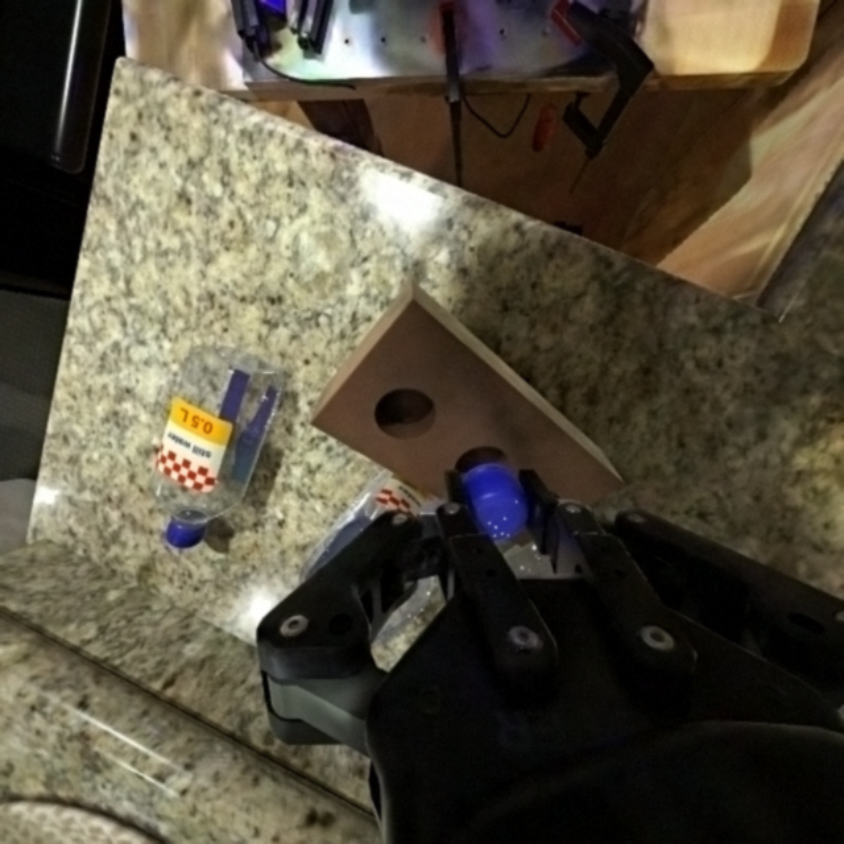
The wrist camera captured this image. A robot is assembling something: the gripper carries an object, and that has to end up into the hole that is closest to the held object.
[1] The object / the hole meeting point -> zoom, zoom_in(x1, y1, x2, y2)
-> zoom_in(350, 380, 540, 570)
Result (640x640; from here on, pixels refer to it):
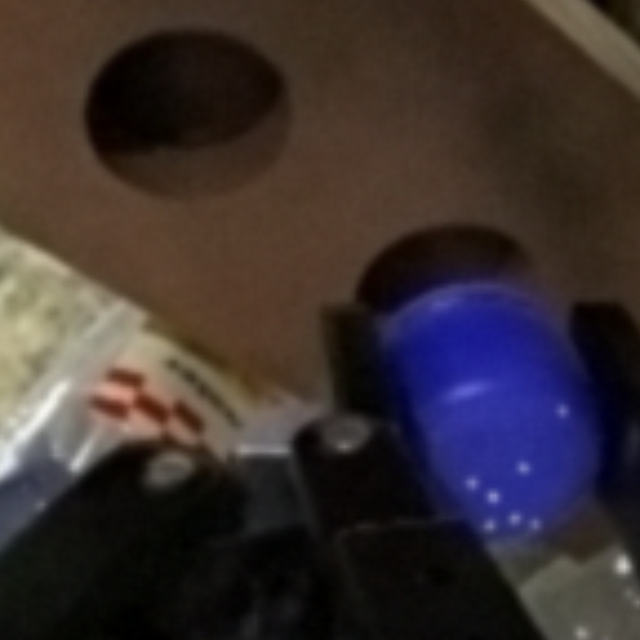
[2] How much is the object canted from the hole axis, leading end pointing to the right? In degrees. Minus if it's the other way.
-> 0.1
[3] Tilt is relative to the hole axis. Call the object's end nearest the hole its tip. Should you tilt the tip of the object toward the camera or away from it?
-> toward
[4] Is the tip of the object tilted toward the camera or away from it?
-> away
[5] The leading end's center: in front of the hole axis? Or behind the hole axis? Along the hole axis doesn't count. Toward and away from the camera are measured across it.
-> in front
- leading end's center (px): (465, 360)
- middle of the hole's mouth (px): (446, 294)
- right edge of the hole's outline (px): (538, 272)
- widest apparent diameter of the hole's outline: 185 px
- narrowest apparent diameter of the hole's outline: 132 px
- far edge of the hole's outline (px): (463, 356)
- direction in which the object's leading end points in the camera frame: [0.00, -0.46, 0.89]
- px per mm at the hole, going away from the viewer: 4.1
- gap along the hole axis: 30 mm
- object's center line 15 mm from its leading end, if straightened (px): (486, 441)
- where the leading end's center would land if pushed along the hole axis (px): (429, 227)
